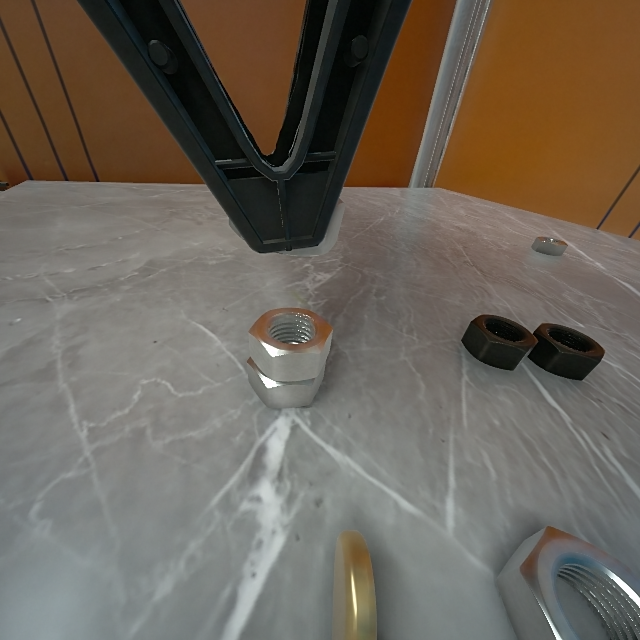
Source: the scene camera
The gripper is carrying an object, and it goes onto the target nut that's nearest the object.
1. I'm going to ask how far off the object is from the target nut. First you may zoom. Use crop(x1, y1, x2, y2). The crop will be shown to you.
crop(180, 200, 380, 400)
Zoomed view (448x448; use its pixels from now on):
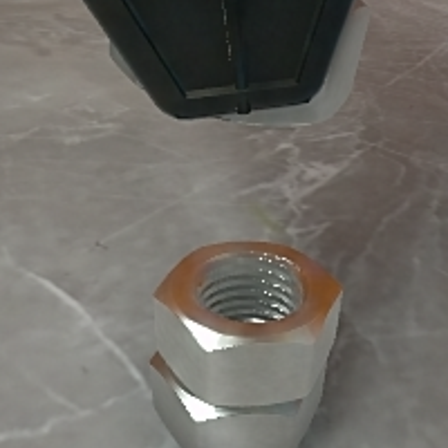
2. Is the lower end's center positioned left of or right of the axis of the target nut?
Left
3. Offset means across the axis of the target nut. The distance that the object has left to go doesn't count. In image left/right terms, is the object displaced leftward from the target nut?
Yes
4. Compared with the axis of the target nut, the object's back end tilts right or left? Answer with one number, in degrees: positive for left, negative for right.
-7
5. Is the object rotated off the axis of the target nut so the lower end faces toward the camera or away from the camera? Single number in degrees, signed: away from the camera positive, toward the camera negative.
-1
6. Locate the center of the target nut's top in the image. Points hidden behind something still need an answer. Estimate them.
(250, 283)
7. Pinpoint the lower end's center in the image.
(235, 87)
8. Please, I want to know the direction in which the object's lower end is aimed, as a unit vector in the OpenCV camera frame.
[-0.21, 0.82, 0.54]
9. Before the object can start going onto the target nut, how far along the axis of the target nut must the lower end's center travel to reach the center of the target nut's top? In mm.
27.1 mm
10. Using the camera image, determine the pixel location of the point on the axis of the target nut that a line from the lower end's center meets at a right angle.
(258, 89)
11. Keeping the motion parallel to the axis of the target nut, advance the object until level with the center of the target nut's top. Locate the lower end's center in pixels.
(231, 281)
